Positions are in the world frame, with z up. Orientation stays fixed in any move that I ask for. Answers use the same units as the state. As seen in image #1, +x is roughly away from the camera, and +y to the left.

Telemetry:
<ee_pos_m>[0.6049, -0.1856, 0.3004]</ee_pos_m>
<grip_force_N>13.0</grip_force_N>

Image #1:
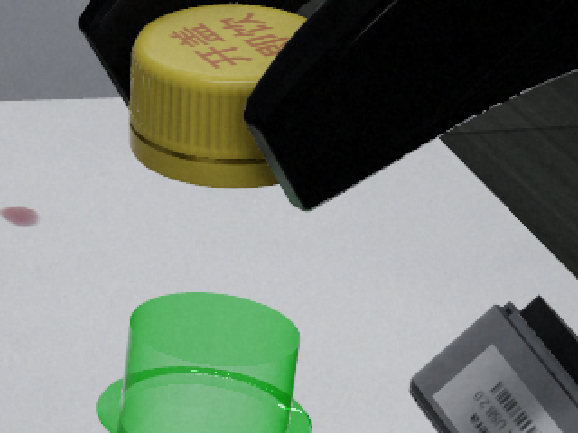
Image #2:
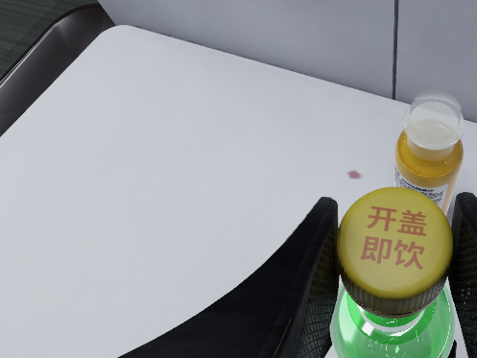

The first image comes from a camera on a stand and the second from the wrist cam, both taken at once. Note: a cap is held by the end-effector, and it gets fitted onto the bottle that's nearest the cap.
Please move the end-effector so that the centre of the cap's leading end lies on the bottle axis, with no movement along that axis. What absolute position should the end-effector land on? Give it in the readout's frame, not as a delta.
[0.6046, -0.1863, 0.3004]

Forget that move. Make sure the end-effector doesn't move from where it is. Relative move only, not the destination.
[0.0000, 0.0000, 0.0000]
